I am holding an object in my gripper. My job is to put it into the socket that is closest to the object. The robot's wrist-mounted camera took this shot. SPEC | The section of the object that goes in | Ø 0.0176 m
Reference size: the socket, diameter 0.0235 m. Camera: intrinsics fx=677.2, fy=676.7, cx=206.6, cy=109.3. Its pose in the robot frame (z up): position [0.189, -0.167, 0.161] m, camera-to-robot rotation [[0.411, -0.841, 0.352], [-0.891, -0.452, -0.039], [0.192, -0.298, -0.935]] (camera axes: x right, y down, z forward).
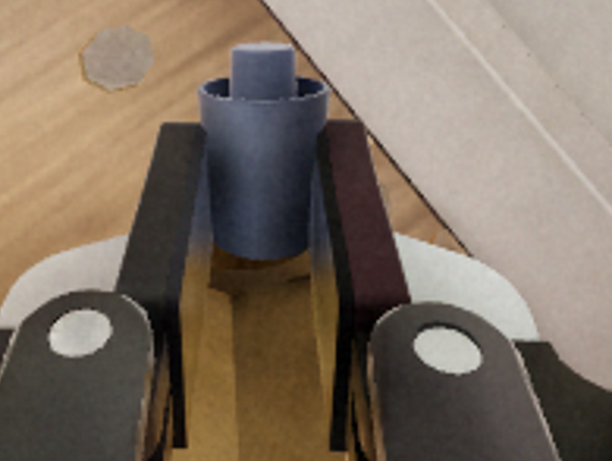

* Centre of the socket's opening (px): (241, 236)
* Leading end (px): (263, 237)
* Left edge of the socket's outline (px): (173, 238)
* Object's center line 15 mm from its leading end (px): (263, 139)
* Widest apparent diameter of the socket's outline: 138 px
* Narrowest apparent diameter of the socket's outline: 61 px
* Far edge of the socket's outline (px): (241, 209)
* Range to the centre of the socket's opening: 11.8 cm
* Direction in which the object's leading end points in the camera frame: [0.03, 0.97, 0.24]
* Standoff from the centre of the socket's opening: 7.2 mm
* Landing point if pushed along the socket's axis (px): (265, 281)
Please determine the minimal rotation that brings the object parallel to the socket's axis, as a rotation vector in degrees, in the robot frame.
[0, -1, 2]
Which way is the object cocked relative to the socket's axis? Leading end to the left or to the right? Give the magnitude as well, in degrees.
2 deg left
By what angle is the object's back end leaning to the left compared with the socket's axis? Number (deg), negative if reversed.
-2
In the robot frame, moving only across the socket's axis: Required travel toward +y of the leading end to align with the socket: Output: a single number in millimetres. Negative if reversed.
3.6
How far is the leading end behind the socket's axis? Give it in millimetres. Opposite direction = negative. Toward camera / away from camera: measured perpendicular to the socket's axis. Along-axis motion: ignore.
-15.3
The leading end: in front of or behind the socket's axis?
In front
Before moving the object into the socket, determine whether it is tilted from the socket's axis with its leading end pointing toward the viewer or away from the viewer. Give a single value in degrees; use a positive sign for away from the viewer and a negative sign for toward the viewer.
-1
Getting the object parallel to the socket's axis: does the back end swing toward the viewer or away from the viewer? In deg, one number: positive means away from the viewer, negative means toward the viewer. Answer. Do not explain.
-1
